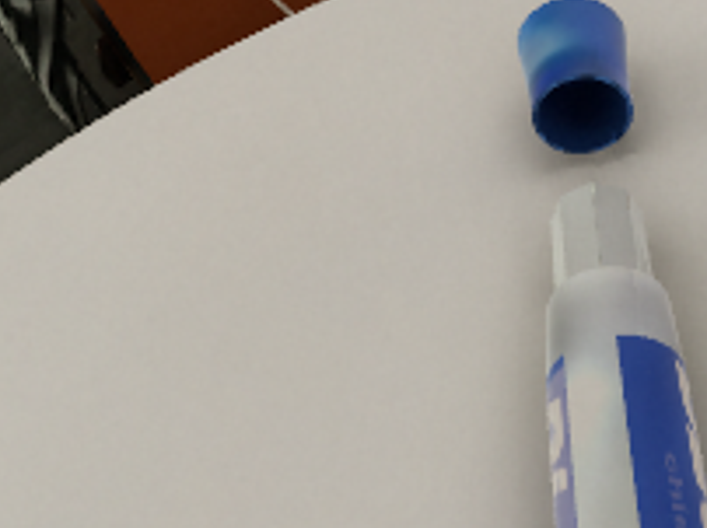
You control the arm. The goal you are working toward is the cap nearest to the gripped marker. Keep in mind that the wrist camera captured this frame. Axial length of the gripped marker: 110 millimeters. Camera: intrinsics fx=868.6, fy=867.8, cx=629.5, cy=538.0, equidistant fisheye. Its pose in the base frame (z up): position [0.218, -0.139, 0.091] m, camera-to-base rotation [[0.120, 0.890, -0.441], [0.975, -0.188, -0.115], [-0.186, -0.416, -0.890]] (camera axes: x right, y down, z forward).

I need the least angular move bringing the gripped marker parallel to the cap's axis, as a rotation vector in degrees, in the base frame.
[0, 2, 1]
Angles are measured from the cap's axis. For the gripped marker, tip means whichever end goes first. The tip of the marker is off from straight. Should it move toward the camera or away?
toward
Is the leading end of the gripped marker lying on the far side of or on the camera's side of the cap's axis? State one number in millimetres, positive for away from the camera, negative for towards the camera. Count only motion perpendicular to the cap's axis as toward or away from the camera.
4.0
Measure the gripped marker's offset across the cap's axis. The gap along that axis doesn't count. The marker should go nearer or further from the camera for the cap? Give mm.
Nearer, 4.0 mm.
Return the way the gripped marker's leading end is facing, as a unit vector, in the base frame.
[-1.00, 0.01, -0.04]
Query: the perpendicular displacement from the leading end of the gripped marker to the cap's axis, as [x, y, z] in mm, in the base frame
[0.0, 0.7, 4.0]
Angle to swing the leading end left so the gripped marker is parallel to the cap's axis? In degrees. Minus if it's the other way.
1
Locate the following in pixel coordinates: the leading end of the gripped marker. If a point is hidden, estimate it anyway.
(596, 216)
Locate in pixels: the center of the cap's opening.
(582, 115)
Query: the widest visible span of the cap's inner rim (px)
92
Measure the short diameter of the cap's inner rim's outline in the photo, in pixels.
70
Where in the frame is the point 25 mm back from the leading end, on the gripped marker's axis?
(611, 346)
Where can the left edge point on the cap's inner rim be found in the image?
(536, 122)
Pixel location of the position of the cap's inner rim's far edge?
(587, 150)
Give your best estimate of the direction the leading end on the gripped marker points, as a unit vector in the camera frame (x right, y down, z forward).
[-0.10, -0.88, 0.47]
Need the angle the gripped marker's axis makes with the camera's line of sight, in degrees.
41
